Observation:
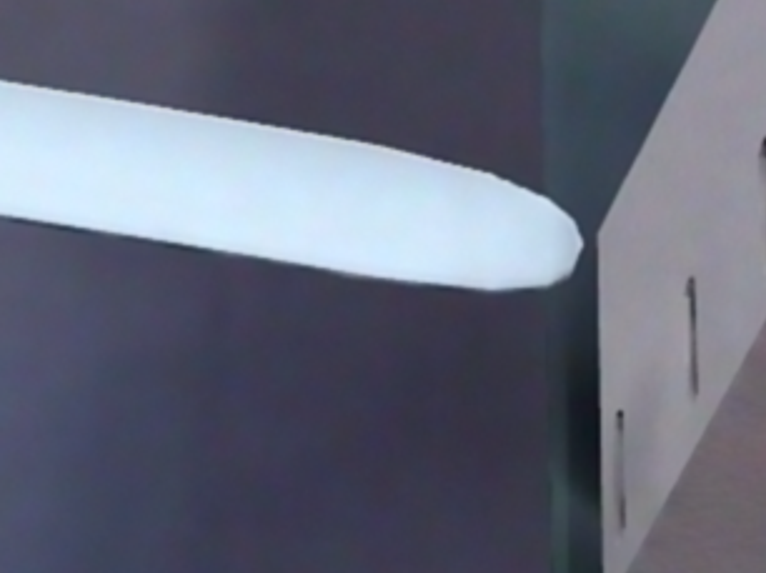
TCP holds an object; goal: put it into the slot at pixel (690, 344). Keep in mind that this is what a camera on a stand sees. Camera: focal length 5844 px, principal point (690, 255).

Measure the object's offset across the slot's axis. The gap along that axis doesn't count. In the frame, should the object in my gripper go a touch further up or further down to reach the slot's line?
down
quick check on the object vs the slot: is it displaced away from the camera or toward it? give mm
away from the camera, 7.4 mm
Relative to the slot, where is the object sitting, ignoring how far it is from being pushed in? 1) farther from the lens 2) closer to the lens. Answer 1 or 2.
1
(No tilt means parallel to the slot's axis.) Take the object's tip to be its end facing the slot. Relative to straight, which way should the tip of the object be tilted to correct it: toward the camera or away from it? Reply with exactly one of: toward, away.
away
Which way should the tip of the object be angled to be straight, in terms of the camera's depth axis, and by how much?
Away from the camera, 3°
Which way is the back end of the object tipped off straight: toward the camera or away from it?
The back end is tipped away from the camera.
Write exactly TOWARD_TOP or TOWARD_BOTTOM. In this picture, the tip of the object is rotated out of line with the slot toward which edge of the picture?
TOWARD_TOP
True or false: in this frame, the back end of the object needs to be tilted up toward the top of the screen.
True
